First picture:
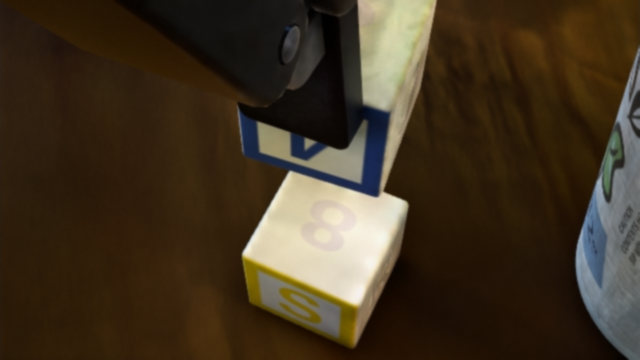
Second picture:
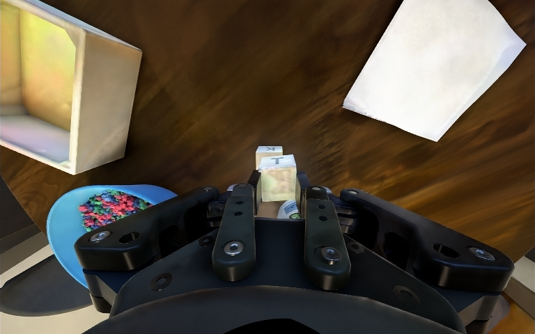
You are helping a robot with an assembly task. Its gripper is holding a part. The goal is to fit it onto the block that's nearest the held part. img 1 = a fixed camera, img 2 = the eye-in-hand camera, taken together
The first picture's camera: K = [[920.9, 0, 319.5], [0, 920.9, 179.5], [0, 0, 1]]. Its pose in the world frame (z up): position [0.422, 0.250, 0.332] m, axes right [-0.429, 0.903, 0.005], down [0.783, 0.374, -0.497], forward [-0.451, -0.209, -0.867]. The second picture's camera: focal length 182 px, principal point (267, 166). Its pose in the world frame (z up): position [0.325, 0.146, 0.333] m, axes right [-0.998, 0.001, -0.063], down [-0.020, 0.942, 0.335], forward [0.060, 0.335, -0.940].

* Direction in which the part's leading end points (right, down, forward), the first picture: [-0.01, 0.50, 0.86]
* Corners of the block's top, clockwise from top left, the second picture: (255, 151), (282, 152), (282, 177), (255, 176)
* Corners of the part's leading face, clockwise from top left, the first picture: (291, 48), (421, 85), (380, 201), (240, 158)
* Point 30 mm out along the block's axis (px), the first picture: (328, 159)
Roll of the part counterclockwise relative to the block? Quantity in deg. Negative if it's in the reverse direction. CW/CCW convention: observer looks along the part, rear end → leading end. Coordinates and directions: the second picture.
+6
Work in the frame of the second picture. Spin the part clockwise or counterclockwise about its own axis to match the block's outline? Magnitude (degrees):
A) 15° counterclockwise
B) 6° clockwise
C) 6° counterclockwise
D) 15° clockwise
B
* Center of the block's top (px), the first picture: (326, 227)
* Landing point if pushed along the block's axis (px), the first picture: (331, 184)
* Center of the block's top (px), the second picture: (269, 164)
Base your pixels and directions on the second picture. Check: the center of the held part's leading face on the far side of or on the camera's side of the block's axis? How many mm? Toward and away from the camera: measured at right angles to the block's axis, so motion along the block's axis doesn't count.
Camera's side, 4.6 mm
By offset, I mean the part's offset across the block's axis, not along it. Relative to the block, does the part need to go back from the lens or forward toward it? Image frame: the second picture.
Back from the lens, 4.6 mm.
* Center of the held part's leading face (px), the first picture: (333, 121)
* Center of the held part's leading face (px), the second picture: (278, 170)
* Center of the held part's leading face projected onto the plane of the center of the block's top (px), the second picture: (278, 161)
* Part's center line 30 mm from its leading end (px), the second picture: (278, 183)
